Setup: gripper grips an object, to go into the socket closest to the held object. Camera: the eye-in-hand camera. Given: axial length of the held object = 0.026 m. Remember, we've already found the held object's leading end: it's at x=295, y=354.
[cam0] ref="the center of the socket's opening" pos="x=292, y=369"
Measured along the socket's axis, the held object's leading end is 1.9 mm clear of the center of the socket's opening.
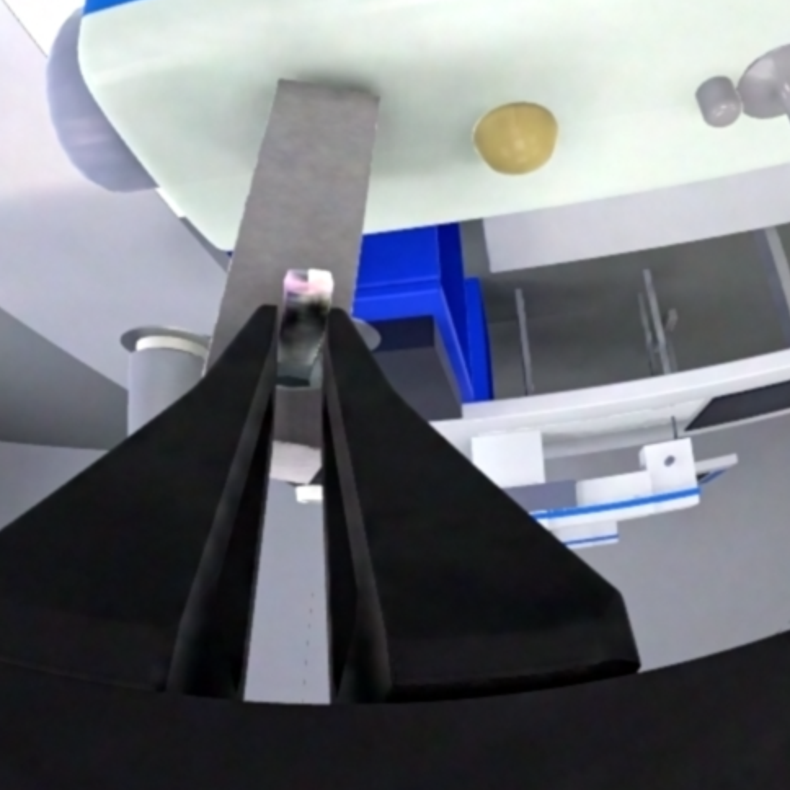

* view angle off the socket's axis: 19 deg
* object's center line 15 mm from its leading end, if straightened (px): x=303, y=323
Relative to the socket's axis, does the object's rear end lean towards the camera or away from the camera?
away
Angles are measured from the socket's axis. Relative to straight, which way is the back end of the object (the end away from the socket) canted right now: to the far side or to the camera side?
Far side
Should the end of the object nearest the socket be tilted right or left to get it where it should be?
left
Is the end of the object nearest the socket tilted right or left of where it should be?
right
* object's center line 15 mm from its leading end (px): x=302, y=315
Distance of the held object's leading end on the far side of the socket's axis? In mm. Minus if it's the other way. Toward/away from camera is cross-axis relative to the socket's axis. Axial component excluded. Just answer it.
2.4
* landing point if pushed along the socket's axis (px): x=294, y=357
